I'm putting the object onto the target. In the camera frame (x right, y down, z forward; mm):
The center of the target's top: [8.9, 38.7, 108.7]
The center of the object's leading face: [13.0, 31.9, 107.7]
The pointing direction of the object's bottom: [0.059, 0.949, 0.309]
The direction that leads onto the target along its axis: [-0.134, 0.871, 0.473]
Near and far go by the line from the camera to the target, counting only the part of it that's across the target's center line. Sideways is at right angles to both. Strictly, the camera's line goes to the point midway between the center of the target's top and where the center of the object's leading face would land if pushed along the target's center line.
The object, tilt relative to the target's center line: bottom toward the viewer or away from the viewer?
toward
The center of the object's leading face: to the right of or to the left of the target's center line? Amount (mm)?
2.5 mm right
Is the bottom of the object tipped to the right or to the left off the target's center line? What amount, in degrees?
13° right
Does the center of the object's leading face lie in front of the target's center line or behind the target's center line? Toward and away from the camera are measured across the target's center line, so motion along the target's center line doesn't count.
behind
